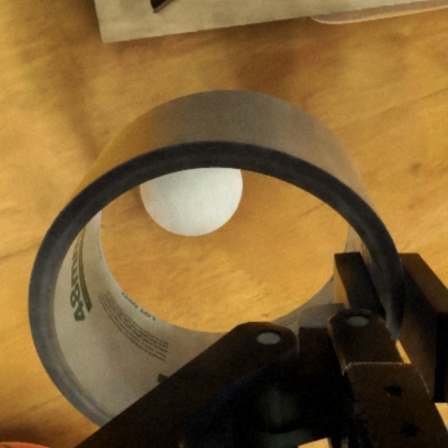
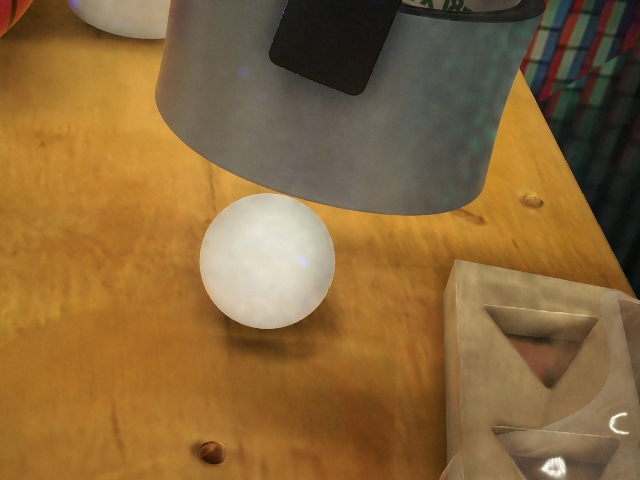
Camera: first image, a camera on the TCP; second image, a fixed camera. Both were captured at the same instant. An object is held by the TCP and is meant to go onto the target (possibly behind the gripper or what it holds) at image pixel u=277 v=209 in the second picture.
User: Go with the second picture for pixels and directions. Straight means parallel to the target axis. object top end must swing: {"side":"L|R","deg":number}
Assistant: {"side":"L","deg":3.0}
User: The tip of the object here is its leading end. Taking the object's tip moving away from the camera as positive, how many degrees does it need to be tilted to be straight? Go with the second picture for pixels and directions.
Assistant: 12.0°
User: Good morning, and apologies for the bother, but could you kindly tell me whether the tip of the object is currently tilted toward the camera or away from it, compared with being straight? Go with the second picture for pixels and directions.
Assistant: Toward
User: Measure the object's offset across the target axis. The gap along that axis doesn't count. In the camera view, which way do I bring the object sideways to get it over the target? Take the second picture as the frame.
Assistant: To the left
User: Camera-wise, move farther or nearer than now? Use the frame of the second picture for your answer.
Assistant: Farther
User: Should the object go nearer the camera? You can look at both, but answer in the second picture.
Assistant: No
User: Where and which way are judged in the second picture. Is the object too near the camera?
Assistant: Yes
